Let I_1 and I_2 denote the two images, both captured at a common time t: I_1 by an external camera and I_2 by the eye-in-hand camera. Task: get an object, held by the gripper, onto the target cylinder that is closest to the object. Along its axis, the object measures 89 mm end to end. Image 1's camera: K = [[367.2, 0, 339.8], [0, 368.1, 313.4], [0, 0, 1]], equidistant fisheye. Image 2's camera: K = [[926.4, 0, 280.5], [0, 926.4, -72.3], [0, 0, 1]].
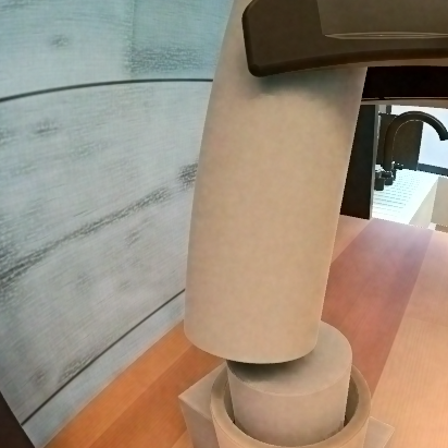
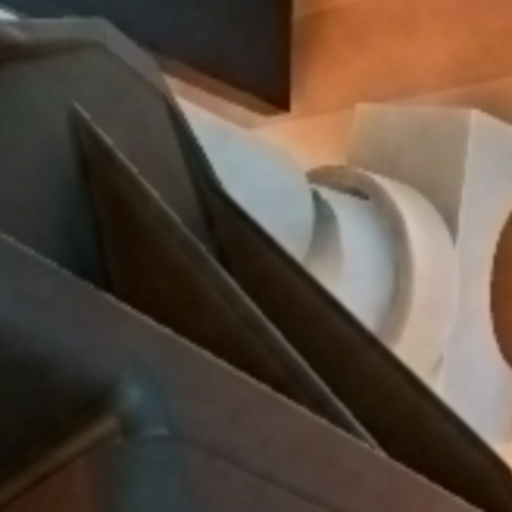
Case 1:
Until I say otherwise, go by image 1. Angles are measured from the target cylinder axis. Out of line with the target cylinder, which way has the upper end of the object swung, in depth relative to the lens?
Away from the lens

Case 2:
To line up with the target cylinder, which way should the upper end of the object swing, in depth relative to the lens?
Toward the lens
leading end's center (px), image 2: (240, 219)
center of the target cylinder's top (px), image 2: (278, 263)

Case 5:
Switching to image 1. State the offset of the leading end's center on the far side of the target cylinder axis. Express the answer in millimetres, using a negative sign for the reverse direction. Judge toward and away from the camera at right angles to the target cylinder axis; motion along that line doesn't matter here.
-0.5
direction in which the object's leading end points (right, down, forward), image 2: [0.43, 0.40, 0.81]
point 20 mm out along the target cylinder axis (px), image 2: (196, 248)
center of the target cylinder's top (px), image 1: (288, 348)
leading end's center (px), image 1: (250, 332)
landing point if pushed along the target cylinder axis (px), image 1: (251, 351)
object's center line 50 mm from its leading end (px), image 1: (287, 91)

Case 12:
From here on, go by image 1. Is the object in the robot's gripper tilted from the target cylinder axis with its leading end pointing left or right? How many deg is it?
left, 8°

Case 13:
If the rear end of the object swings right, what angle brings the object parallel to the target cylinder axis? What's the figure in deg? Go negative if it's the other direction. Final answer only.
-8
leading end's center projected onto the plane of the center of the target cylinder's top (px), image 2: (260, 223)
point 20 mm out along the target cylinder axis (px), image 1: (289, 268)
